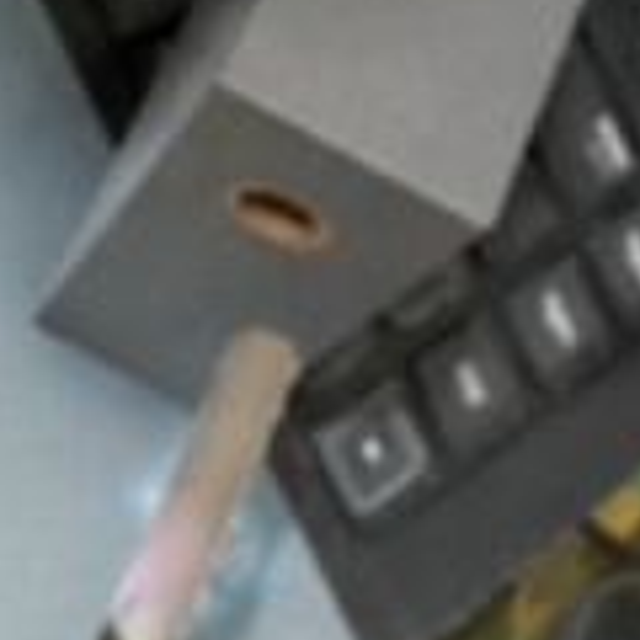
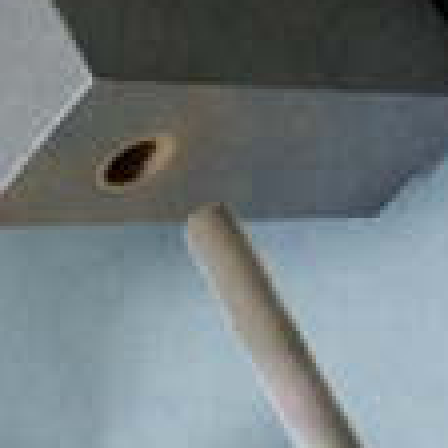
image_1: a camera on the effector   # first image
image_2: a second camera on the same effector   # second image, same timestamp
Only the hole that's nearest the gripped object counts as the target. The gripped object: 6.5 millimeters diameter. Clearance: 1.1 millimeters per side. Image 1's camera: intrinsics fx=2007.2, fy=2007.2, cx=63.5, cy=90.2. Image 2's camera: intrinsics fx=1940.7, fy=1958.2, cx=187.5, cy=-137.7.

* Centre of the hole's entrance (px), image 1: (277, 216)
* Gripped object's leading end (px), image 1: (270, 342)
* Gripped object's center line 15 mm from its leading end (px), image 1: (208, 482)
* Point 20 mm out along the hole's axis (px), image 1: (195, 395)
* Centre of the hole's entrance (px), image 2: (136, 162)
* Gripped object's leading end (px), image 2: (204, 215)
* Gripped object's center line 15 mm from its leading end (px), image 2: (262, 323)
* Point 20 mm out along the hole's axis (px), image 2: (210, 300)
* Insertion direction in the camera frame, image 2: [-0.44, -0.71, 0.55]
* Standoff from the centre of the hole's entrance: 11 mm
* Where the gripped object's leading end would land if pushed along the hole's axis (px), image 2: (162, 138)
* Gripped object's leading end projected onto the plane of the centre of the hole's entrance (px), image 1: (314, 242)
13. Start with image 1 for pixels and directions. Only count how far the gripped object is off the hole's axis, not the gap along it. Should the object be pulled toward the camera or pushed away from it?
pulled
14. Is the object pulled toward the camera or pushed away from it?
pushed
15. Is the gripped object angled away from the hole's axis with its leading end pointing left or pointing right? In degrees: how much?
0 deg
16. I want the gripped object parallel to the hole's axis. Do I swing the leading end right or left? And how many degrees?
0 deg
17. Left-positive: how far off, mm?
-4 mm
